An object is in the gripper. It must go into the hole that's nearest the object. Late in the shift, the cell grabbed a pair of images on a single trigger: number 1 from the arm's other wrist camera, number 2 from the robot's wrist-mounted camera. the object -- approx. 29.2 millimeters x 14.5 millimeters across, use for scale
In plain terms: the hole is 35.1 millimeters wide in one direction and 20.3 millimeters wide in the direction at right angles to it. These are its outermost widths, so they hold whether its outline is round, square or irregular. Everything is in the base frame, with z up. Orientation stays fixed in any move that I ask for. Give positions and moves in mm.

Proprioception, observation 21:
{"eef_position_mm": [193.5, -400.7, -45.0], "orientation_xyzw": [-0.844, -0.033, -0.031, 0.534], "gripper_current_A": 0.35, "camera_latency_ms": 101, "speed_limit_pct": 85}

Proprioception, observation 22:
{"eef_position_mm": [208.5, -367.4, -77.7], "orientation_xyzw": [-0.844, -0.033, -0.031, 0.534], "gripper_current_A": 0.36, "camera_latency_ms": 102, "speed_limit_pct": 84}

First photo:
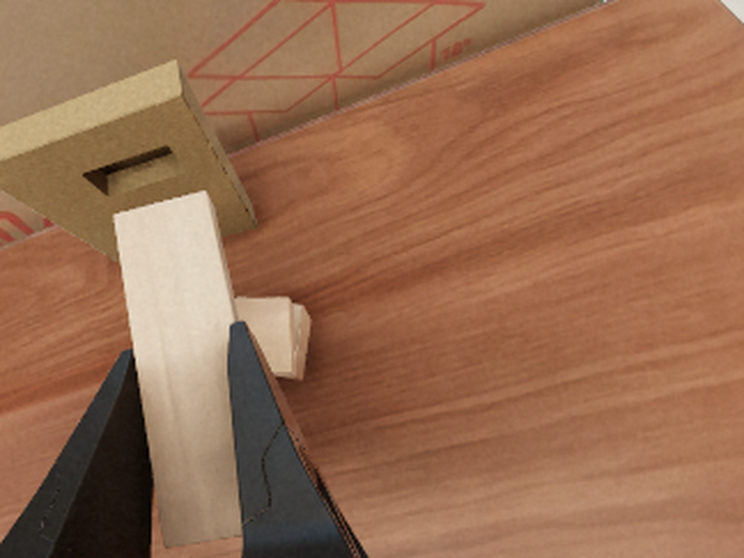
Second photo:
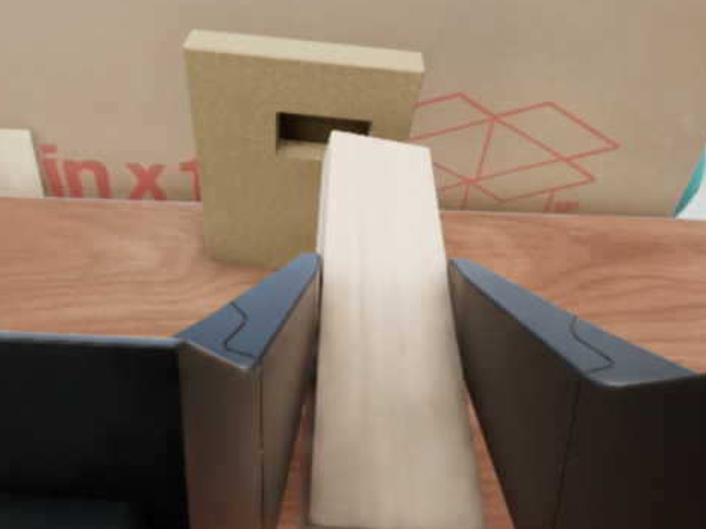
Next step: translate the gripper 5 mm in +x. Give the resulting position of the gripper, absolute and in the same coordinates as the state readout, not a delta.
[213.5, -367.4, -77.7]
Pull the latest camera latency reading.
102 ms
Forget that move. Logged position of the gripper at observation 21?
[193.5, -400.7, -45.0]
